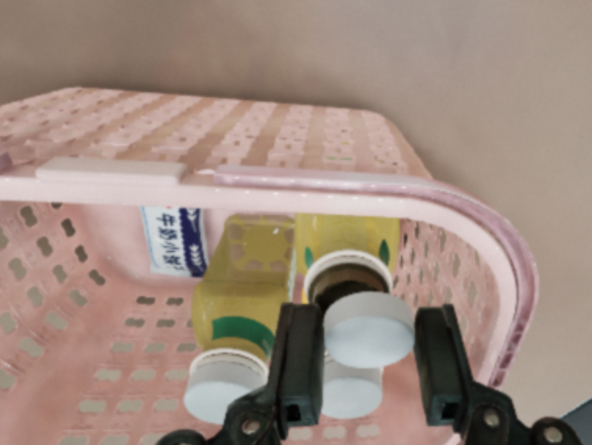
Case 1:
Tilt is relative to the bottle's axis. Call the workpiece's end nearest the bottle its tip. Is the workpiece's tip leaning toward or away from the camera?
It's leaning toward the camera.
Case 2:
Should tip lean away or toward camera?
away
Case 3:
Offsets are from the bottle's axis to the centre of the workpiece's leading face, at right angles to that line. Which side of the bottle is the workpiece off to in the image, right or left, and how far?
Right, 8.1 mm
